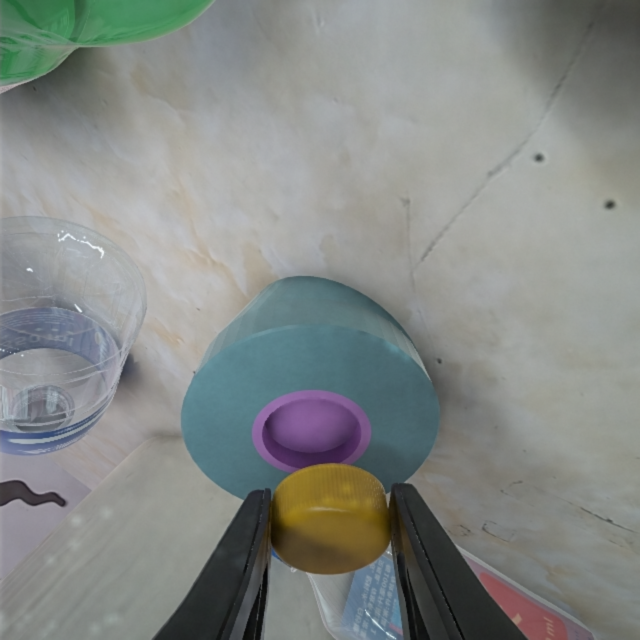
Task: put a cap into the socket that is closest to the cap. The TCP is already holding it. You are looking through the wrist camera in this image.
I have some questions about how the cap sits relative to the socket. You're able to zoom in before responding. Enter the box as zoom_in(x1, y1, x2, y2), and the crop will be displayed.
zoom_in(220, 340, 480, 600)
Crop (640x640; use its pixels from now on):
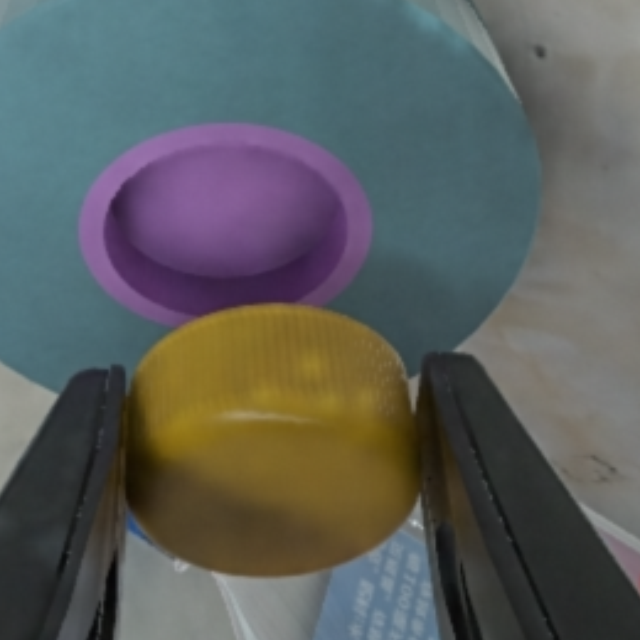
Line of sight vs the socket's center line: 47°
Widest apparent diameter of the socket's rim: 244 px
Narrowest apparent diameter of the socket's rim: 175 px

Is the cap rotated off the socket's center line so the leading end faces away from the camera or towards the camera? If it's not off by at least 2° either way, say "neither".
neither
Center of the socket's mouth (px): (226, 236)
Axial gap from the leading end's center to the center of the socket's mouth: 20.8 mm
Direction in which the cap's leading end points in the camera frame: [-0.03, -0.48, 0.87]
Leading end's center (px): (268, 397)

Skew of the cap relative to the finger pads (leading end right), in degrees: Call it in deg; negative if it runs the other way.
-2
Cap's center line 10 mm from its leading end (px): (274, 492)
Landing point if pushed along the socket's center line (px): (260, 245)

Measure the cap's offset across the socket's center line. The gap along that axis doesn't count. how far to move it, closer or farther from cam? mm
closer, 1.9 mm

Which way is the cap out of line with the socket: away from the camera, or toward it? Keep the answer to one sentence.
It is out of line away from the camera.
